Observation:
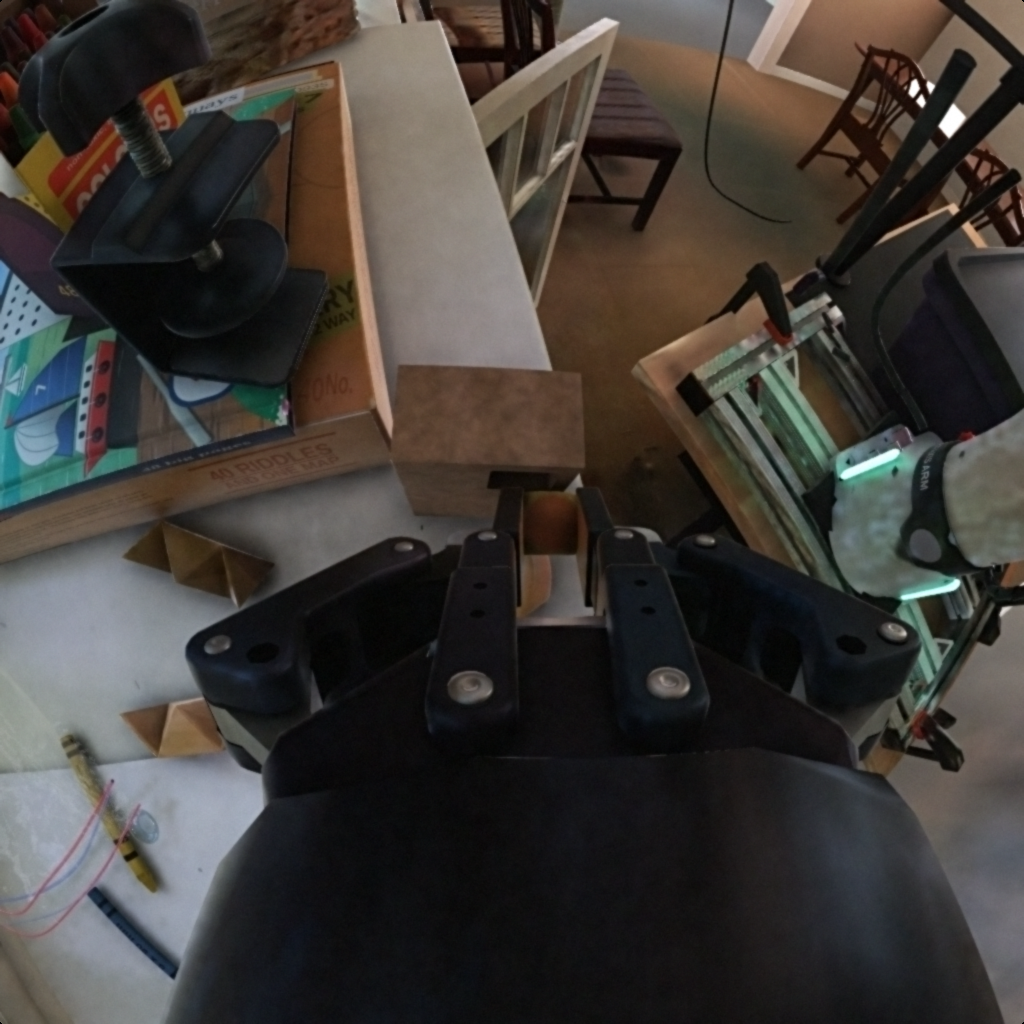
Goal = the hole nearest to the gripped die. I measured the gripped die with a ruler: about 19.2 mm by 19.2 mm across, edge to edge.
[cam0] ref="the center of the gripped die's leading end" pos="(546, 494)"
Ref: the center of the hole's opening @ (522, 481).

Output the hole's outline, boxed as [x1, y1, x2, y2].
[486, 470, 562, 490]
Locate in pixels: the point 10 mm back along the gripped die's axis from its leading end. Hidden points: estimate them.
(546, 525)
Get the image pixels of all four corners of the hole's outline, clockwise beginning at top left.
(490, 470), (562, 473), (549, 490), (486, 488)
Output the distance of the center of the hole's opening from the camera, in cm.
14.9 cm
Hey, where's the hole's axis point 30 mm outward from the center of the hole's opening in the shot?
(522, 581)
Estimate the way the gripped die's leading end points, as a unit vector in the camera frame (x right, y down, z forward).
[0.01, -1.00, 0.08]
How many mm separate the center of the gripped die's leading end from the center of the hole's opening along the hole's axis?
1.7 mm
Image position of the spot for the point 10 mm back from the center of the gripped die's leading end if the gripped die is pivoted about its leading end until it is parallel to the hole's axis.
(546, 525)
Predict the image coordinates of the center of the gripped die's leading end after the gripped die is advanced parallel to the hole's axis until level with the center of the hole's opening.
(546, 489)
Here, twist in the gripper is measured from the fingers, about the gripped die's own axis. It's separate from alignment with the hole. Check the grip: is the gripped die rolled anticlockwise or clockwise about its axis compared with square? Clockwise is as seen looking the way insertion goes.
clockwise
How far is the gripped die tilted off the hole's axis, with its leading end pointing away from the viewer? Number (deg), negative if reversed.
-7
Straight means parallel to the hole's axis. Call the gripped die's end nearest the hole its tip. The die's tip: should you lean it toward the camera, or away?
away
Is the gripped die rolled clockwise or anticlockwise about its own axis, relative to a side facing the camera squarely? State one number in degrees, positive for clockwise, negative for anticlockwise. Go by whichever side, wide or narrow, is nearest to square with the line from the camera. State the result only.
11
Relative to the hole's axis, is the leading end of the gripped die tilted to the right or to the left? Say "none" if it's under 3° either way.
none
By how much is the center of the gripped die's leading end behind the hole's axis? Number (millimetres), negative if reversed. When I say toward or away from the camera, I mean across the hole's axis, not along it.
9.8
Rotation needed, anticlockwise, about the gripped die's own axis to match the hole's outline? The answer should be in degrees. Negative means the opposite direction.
1
